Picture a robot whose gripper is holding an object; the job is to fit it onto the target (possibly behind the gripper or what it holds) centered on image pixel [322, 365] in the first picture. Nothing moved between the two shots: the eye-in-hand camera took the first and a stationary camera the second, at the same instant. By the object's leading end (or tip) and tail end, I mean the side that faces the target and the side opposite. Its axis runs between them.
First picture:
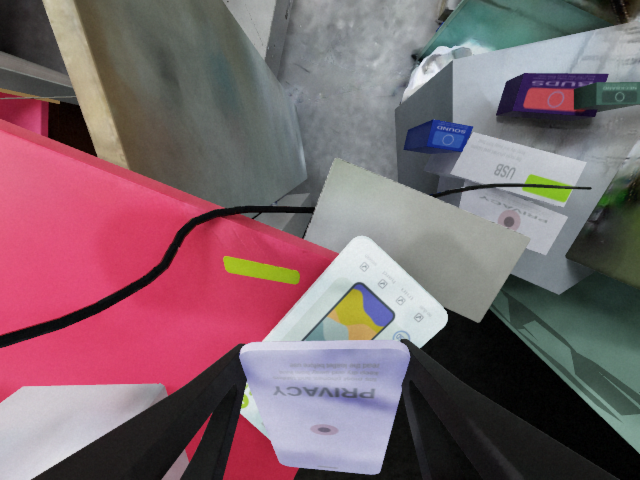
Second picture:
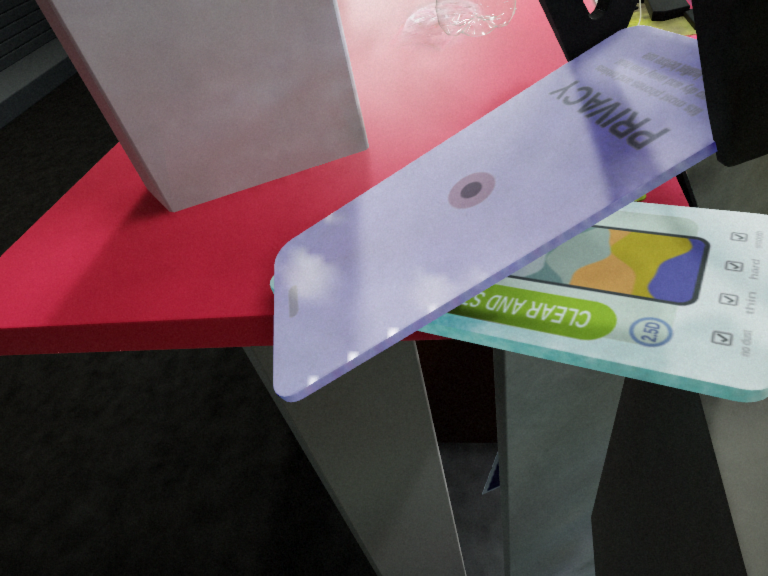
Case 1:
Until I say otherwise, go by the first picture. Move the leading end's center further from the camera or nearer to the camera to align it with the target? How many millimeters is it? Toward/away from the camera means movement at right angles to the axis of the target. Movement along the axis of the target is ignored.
10.9 mm nearer
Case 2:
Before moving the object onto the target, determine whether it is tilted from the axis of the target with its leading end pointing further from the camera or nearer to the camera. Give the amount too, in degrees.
19 degrees nearer
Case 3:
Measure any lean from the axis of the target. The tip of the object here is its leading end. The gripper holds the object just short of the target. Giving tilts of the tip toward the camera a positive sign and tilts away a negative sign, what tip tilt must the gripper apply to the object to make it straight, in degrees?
-19°
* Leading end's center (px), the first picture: [325, 421]
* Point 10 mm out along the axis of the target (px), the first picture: [321, 378]
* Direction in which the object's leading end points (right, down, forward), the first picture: [0.06, -0.58, 0.81]
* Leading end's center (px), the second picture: [476, 199]
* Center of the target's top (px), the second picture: [508, 253]
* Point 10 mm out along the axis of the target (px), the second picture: [508, 230]
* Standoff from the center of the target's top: 27.5 mm
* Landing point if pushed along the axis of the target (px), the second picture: [481, 267]
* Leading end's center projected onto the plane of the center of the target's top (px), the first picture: [327, 379]
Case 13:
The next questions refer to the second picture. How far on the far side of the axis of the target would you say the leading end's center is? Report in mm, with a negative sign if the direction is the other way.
-6.7
